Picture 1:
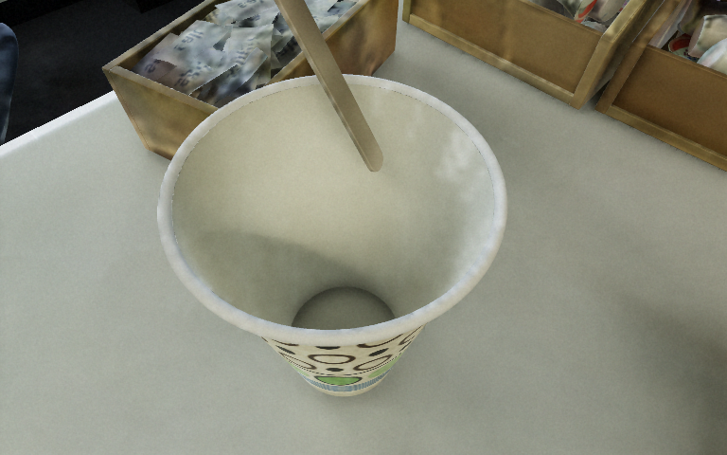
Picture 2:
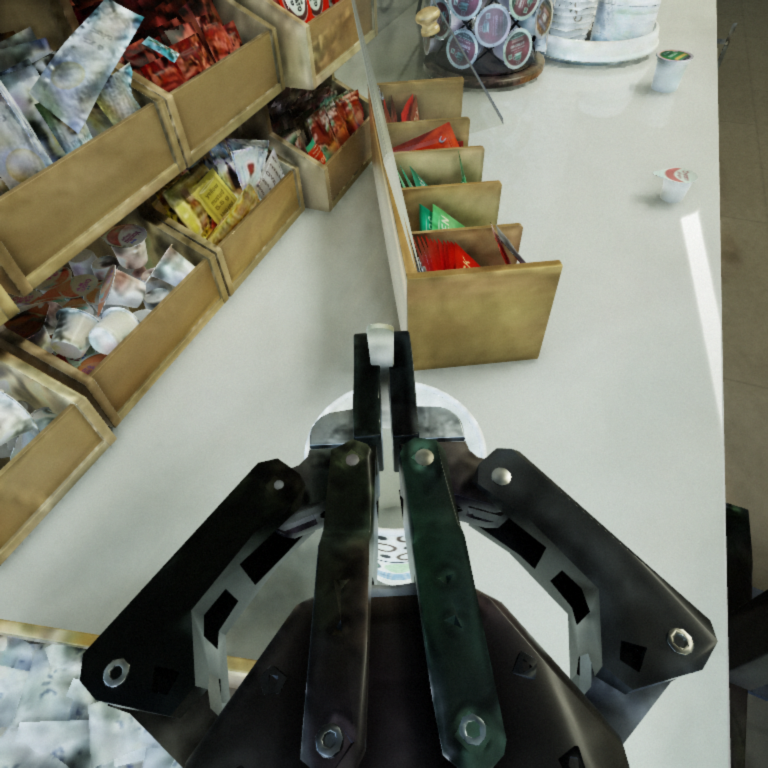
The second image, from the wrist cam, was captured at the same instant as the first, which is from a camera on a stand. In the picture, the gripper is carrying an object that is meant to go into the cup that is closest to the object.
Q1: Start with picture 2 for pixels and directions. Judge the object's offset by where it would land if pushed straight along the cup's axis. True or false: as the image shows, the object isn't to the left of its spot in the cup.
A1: False
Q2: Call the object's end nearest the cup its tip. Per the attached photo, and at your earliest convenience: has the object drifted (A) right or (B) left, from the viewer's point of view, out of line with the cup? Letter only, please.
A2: B
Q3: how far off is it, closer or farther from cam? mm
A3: farther, 10.5 mm
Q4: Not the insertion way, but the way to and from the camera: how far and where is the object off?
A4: 10.5 mm too far from the camera
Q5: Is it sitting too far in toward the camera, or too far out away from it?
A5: Too far out away from it
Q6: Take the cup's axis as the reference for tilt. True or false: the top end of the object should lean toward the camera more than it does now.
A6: False
